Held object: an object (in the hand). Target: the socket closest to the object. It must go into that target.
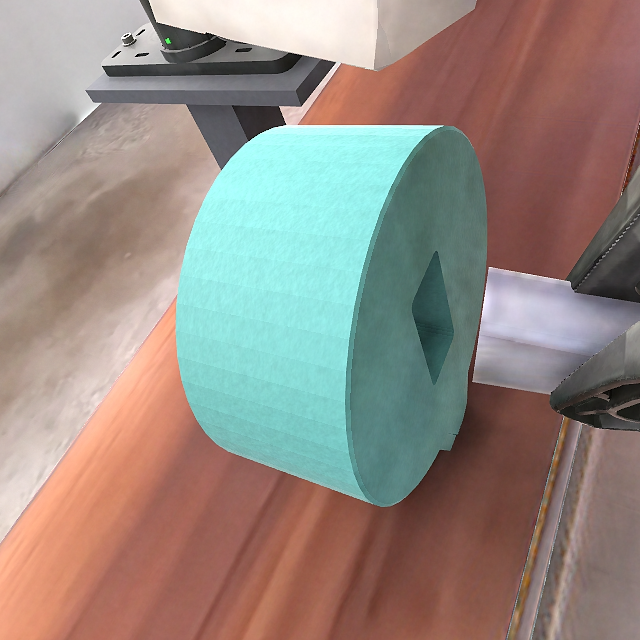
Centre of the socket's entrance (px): (435, 322)
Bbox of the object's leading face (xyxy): [471, 263, 489, 384]
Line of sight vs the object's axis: 90°
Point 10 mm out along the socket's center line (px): (474, 329)
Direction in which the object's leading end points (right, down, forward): [-0.95, -0.14, 0.28]
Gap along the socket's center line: 12.0 mm
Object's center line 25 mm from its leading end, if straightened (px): (593, 349)
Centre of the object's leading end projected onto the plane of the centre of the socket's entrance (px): (432, 320)

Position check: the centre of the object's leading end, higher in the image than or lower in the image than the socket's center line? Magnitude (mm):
Higher, 0.3 mm

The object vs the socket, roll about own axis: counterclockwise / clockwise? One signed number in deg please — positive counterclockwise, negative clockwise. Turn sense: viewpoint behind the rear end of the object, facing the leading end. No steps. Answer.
+9

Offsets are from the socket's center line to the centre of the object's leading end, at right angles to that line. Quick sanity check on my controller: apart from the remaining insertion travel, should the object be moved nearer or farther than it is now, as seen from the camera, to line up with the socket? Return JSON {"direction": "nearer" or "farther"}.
{"direction": "farther"}

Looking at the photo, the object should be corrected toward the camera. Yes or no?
No

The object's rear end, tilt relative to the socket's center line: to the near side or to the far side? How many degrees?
Far side, 13°

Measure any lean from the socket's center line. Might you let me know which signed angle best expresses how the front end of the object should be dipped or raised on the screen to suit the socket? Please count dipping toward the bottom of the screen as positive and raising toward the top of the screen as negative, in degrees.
-2°
